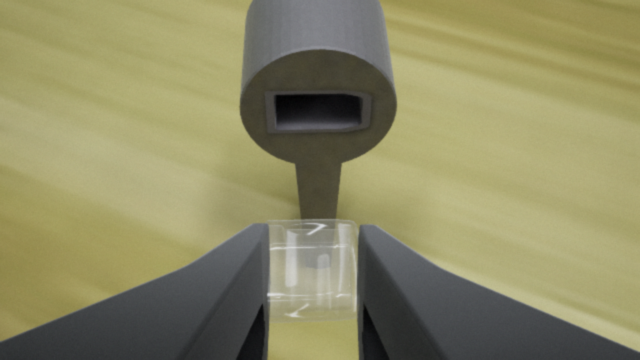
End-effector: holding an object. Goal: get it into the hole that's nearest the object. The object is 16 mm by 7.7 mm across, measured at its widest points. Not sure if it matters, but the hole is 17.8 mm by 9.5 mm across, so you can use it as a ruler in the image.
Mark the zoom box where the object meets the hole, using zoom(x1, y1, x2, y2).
zoom(120, 10, 470, 360)
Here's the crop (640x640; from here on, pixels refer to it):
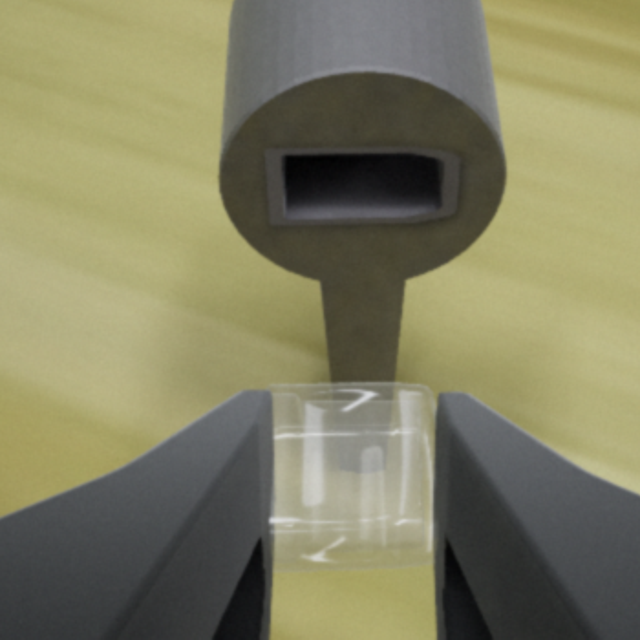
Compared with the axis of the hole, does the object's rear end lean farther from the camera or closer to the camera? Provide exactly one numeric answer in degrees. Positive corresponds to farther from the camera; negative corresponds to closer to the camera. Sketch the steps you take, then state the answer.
If it were straight, the object would be seen about 50° from end-on
It's seen about 56° from end-on
Its rear end leans 56 - 50 = 6° farther from the camera, so its leading end points closer to the camera
Answer: 6
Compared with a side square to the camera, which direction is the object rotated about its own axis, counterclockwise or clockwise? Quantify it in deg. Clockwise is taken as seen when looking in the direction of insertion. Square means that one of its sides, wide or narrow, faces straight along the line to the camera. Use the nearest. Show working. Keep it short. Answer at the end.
Across its leading end, its midline runs from [269, 401] to [432, 396]
Square to the camera, that would run from [269, 399] to [432, 398]
So it's rolled about 2° counterclockwise
Answer: 2° counterclockwise
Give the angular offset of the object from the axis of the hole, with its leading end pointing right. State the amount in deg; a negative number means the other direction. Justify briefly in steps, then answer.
Leading end at [350, 399]
10 mm back along its center line: [351, 490]
If it were straight, that would be at [353, 484]
The difference has a component of 1.8 px left
At about 11.03 px/mm, that's 1.8 / 11.03 = 0.2 mm
Its rear end leans asin(0.2 / 10) = 1° that way, so its leading end points right
Answer: 1
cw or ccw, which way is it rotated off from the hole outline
ccw
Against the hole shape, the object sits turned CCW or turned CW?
CCW
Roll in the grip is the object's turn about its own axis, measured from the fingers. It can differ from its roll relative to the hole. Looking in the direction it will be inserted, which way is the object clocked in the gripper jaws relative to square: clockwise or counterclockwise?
Counterclockwise
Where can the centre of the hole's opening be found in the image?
[363, 186]
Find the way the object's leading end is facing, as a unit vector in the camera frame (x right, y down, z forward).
[-0.01, -0.79, 0.61]
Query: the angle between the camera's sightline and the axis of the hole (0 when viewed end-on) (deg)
41
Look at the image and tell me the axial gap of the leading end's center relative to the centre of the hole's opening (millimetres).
31.2
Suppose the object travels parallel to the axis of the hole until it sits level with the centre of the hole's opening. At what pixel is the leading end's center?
[345, 182]
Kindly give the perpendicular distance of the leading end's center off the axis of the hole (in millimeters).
2.1
